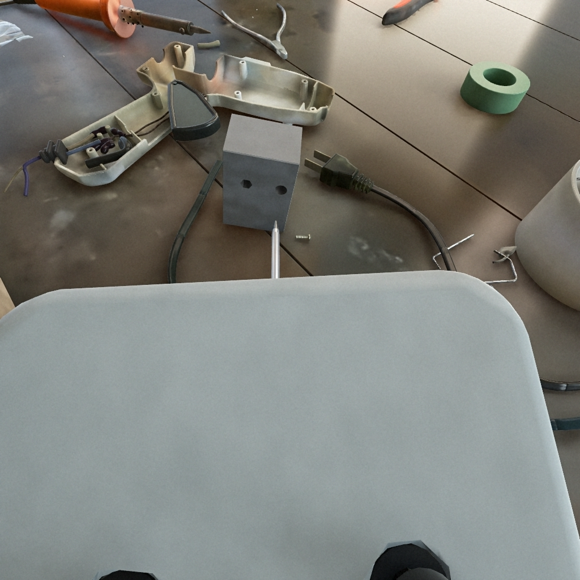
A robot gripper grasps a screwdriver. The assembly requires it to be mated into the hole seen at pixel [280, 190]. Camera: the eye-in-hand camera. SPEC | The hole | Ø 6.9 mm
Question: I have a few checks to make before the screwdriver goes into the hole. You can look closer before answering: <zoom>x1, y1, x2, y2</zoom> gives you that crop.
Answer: <zoom>210, 160, 330, 280</zoom>
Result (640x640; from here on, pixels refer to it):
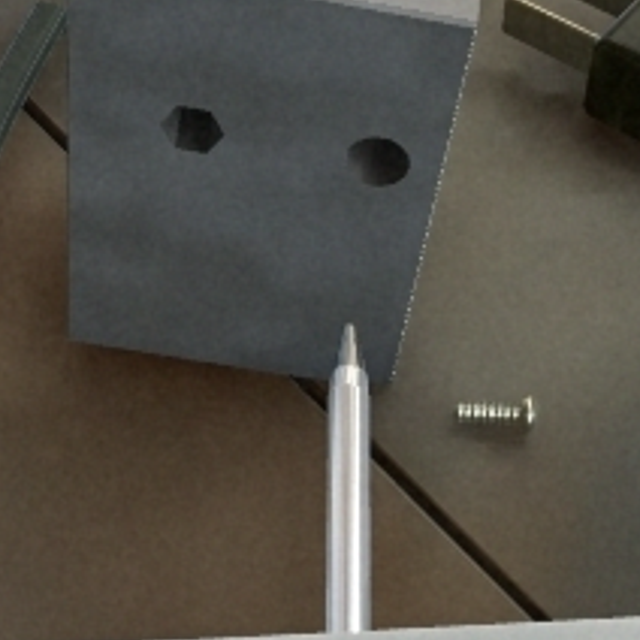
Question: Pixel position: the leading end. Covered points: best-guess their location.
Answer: (348, 326)
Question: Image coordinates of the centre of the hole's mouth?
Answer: (377, 162)
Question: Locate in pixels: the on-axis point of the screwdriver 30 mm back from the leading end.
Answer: (349, 561)
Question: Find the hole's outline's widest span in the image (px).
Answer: 65 px
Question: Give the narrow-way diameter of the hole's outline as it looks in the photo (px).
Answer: 49 px
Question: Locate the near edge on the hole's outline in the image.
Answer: (380, 137)
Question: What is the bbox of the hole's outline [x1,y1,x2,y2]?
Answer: [344, 137, 410, 186]
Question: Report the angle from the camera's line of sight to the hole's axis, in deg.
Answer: 44°
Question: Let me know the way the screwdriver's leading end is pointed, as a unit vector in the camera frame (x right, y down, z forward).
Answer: [-0.02, -0.87, 0.49]
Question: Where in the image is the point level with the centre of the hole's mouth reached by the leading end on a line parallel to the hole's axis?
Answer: (359, 226)
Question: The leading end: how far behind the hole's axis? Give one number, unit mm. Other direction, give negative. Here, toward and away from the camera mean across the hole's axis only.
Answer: 10
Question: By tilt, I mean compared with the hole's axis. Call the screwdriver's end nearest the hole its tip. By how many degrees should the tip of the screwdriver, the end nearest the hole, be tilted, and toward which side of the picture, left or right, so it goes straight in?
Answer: 5° to the right
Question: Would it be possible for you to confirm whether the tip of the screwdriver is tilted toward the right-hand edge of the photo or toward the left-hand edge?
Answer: It is tilted toward the left-hand edge.
